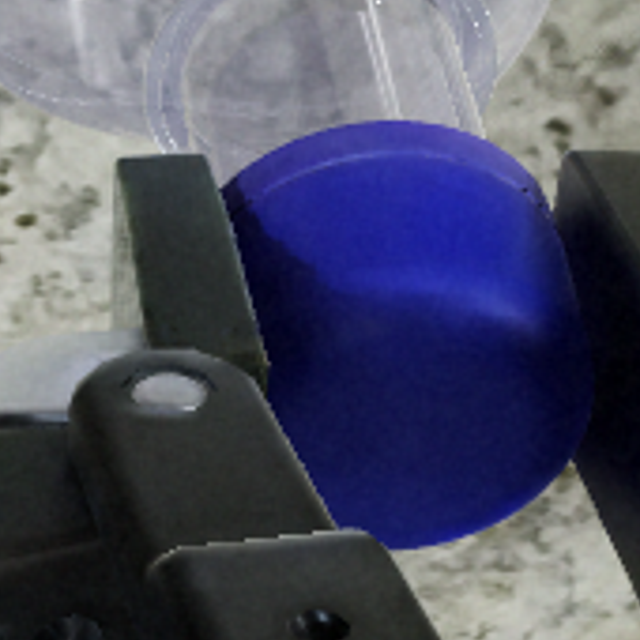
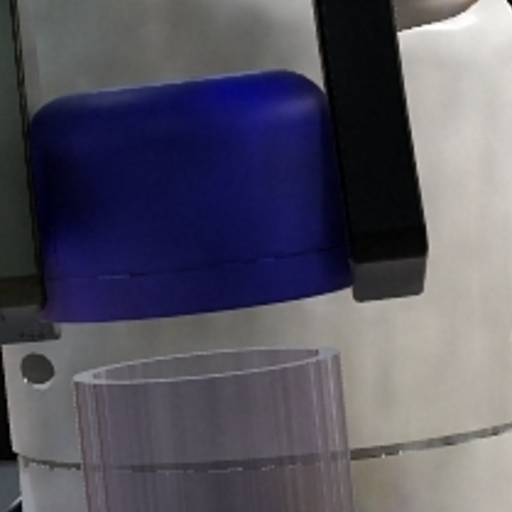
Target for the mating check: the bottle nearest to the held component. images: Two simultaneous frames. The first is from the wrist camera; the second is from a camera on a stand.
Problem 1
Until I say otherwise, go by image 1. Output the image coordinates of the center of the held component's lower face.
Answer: x=366, y=264

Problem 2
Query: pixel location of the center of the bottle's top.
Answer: x=355, y=234

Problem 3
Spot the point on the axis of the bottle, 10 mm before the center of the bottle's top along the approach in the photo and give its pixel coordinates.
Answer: x=375, y=316

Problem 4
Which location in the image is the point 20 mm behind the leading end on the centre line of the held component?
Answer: x=406, y=445

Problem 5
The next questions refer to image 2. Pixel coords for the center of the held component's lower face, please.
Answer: x=196, y=301

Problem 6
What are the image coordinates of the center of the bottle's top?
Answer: x=205, y=364

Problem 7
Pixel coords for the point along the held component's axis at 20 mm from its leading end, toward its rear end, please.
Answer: x=172, y=90

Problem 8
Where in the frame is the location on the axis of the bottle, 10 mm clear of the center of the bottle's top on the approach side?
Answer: x=194, y=258

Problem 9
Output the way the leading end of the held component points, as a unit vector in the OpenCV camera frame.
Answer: [0.12, 0.99, 0.07]

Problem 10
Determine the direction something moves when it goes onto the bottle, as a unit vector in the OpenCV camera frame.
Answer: [0.11, 0.99, 0.07]

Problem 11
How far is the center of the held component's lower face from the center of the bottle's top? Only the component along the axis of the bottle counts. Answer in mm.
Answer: 5.8 mm

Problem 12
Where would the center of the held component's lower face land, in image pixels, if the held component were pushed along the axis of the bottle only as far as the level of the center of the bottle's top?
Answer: x=202, y=362

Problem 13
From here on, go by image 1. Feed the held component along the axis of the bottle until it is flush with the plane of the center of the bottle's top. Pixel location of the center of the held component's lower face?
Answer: x=355, y=217

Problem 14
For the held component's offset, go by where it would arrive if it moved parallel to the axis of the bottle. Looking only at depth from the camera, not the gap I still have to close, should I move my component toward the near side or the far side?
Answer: Toward the far side.

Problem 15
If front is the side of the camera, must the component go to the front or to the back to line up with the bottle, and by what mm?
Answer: To the back, 1.9 mm.

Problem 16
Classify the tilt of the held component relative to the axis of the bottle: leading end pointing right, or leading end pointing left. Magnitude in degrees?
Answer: right, 1°

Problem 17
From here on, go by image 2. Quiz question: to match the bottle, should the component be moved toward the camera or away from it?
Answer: Toward it

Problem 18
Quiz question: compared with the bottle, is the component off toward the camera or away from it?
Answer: Away from it
